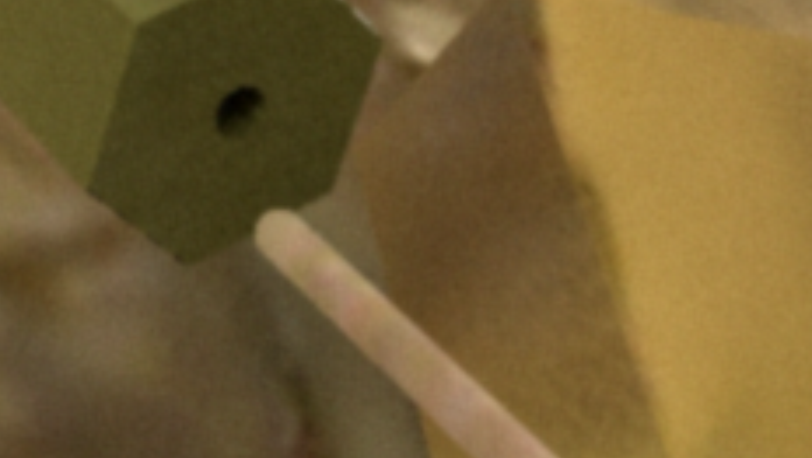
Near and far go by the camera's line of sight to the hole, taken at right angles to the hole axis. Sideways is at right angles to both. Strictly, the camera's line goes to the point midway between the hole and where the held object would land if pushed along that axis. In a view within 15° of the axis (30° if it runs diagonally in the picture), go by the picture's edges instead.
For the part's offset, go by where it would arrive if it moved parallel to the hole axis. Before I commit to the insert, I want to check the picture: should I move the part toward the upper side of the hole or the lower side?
Move it toward the upper side in the picture.
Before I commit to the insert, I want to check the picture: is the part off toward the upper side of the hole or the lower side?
It's off toward the lower side in the picture.
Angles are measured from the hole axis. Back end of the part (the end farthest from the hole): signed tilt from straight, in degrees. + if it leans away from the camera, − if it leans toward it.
5°
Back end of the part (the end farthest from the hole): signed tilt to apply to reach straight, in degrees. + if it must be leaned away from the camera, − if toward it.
-5°
